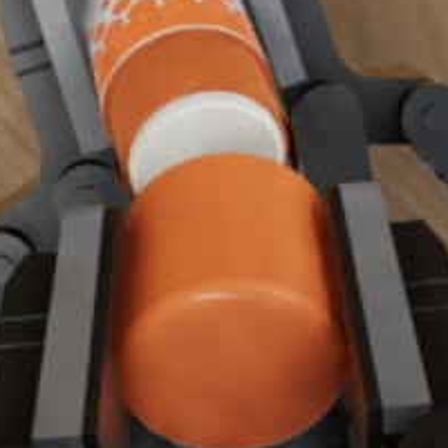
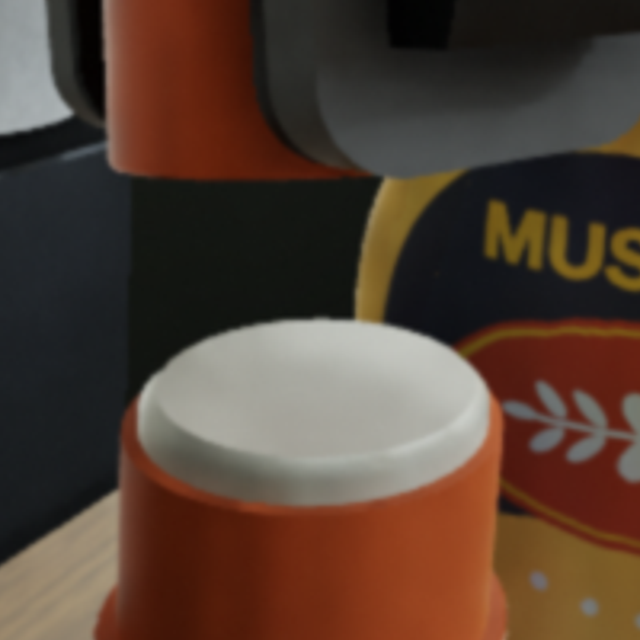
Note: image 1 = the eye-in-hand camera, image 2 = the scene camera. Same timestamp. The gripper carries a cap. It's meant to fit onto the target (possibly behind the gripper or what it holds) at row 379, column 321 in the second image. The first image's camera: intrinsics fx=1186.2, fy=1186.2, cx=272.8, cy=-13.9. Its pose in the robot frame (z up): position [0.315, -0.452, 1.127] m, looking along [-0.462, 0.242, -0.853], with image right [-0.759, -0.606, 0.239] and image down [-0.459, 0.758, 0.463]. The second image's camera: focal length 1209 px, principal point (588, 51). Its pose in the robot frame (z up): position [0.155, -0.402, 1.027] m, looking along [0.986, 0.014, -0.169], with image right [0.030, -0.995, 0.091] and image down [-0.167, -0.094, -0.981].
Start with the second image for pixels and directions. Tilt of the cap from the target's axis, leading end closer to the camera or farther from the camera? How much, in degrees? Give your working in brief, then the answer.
If it were straight, the cap would be seen about 75° from end-on
It's seen about 84° from end-on
Its rear end leans 84 - 75 = 9° farther from the camera, so its leading end points closer to the camera
Answer: Closer, 9 degrees
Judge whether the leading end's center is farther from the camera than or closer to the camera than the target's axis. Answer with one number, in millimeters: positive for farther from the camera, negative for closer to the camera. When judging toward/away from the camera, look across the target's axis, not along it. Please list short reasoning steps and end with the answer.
The second image: leading end at (334, 151), target at (321, 379)
The first image: leading end at (227, 234), target at (210, 167)
Let g be the gap along the axis, d the offset away from the second image's camera, and s the offset to the right in the second image
s ≈ 0.0 mm
In the second image it looks 14.3 mm out along the axis: 0.9 g + 0.43 d = 14.3
In the first image it looks 9.1 mm out along the axis: 0.62 g - 0.49 d - 0.61 s = 9.1
Solving: g = 15.4 mm, d = 1.0 mm
Answer: 1.0
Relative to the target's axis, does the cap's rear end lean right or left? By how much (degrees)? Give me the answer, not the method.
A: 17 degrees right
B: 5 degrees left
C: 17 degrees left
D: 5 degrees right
B
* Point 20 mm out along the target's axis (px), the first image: (240, 258)
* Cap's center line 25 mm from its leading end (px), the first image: (233, 379)
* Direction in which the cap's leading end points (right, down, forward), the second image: [0.02, 1.00, 0.03]
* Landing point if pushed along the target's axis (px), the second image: (321, 373)
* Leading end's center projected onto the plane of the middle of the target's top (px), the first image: (205, 166)
